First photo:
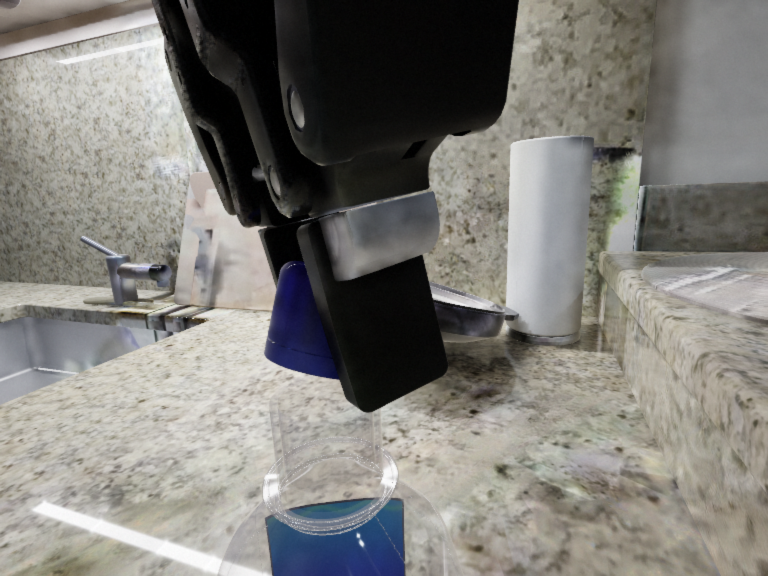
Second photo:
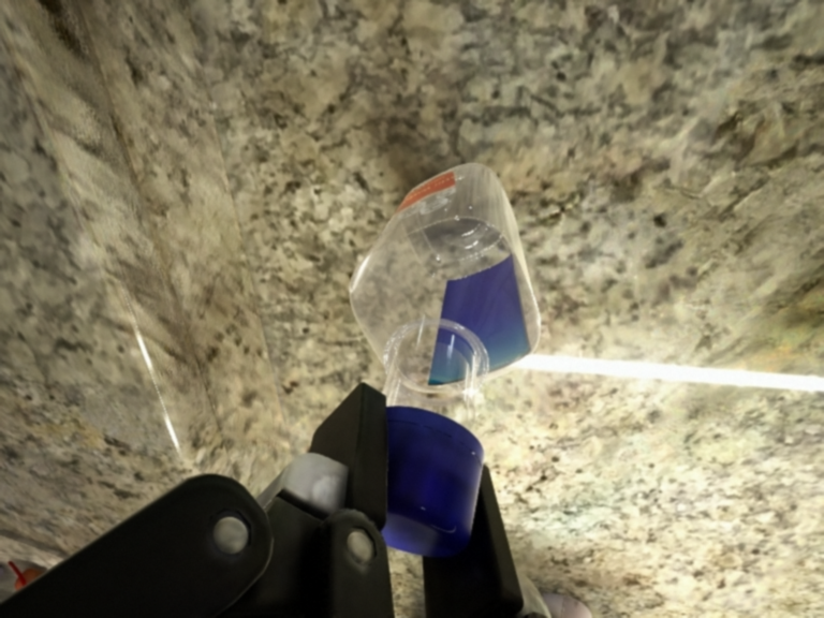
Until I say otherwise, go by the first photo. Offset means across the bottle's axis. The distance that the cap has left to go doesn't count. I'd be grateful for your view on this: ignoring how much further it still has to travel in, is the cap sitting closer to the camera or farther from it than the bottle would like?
farther
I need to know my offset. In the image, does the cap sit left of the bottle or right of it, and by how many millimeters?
Right of it, 2 mm
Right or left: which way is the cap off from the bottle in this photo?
It's off to the right.
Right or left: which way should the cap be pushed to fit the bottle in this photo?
It should be pushed to the left.
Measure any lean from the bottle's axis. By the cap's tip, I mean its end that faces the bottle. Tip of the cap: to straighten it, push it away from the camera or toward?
Away
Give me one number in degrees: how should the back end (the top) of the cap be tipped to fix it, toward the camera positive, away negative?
+11°
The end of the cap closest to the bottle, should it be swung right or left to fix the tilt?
It should be swung right.
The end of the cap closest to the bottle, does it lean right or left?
It leans left.
